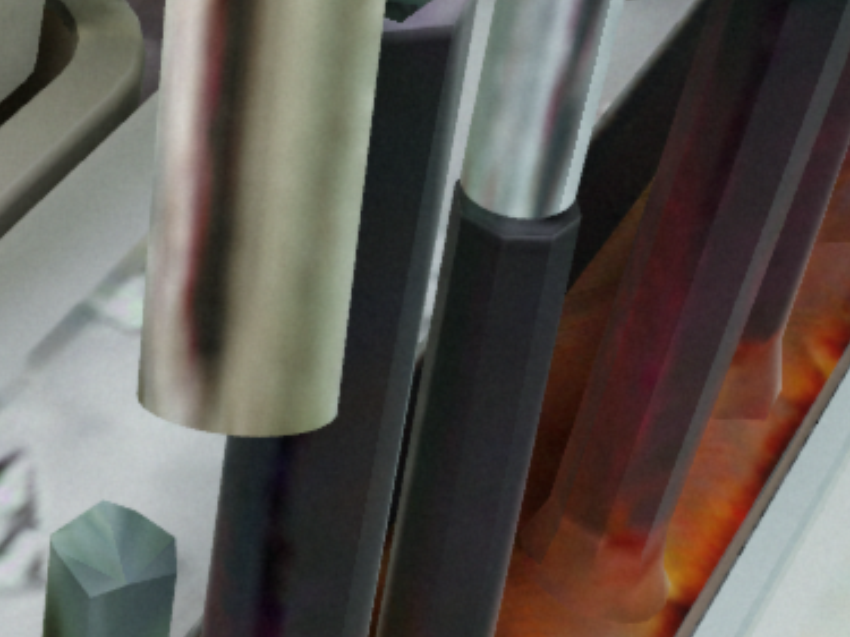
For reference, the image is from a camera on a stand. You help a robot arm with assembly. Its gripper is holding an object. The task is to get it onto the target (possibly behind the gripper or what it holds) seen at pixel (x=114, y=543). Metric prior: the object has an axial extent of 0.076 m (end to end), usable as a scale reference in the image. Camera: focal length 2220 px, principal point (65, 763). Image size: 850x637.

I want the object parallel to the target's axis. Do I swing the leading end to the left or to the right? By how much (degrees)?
Left, 2 deg

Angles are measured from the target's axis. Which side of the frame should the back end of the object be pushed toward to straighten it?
Right

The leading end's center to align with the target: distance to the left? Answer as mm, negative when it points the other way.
6.6

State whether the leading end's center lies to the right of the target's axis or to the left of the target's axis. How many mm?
Right, 6.6 mm

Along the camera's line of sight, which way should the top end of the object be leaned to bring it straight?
Toward the camera

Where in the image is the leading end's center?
(236, 402)

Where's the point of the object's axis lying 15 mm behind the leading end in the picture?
(260, 156)

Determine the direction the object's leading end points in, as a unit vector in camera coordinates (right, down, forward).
[-0.06, 0.88, 0.47]

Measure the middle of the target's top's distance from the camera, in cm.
14.7 cm

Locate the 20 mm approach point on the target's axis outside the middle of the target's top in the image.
(139, 301)

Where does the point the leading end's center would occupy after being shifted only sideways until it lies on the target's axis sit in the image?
(130, 395)

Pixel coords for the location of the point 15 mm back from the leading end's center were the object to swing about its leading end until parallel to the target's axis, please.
(267, 199)

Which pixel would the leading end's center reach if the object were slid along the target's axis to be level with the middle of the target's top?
(214, 549)

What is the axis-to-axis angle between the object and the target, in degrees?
22 deg
